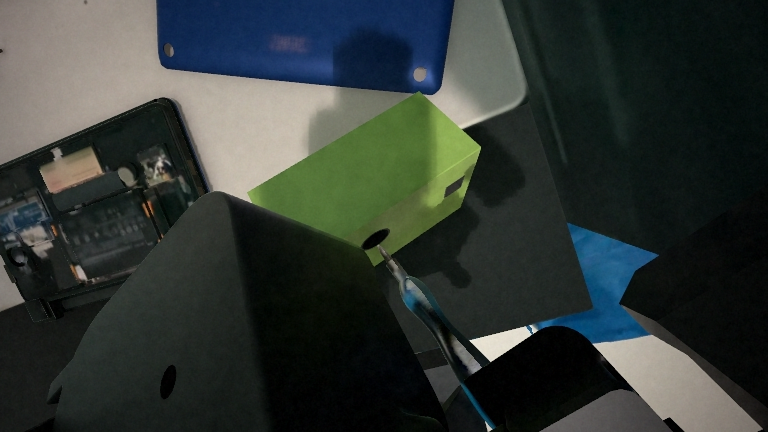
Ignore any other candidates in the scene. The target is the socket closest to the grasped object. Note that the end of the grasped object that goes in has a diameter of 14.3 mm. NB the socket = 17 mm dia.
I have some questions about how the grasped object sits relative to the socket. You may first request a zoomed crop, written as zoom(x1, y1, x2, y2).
zoom(310, 190, 450, 330)
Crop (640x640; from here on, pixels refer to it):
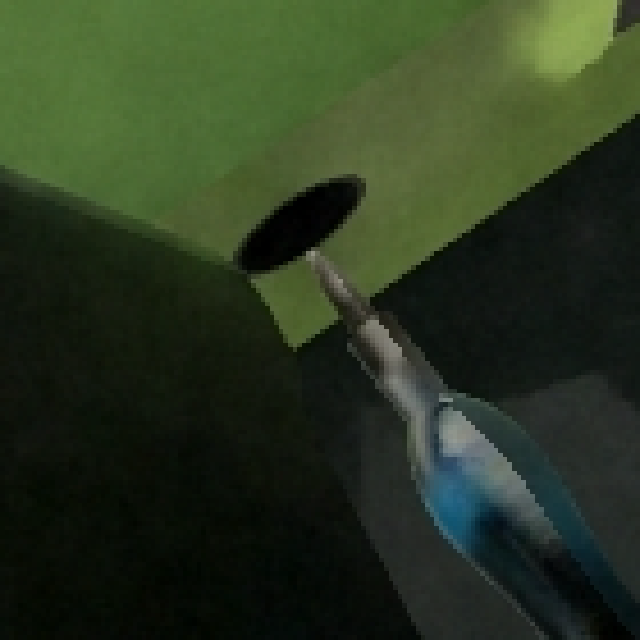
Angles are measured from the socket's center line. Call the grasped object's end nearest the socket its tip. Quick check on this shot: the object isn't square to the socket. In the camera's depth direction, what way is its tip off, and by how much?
Toward the camera, 5°
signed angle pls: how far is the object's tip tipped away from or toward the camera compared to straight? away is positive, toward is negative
-5°
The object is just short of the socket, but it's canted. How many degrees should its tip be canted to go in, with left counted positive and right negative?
-2°
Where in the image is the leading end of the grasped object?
(310, 252)
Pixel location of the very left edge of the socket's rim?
(240, 269)
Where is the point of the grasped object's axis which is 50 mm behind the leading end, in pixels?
(583, 612)
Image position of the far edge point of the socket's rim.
(312, 247)
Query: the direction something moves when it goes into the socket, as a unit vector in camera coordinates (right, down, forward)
[-0.55, -0.73, 0.40]
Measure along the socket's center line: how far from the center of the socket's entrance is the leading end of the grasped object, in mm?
2.7 mm
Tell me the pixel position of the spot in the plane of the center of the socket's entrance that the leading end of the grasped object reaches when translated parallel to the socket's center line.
(298, 235)
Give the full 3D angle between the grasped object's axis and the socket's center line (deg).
6°
